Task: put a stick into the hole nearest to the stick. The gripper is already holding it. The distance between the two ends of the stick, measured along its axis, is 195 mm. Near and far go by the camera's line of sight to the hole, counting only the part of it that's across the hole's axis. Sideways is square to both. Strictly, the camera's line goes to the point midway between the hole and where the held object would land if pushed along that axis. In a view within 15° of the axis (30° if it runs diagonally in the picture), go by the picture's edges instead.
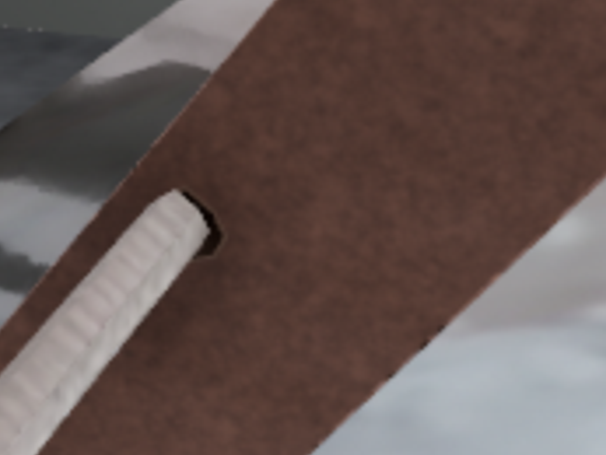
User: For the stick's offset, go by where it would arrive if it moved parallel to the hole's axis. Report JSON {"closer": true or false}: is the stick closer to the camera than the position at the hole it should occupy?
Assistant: {"closer": true}
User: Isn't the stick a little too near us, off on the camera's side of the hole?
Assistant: Yes
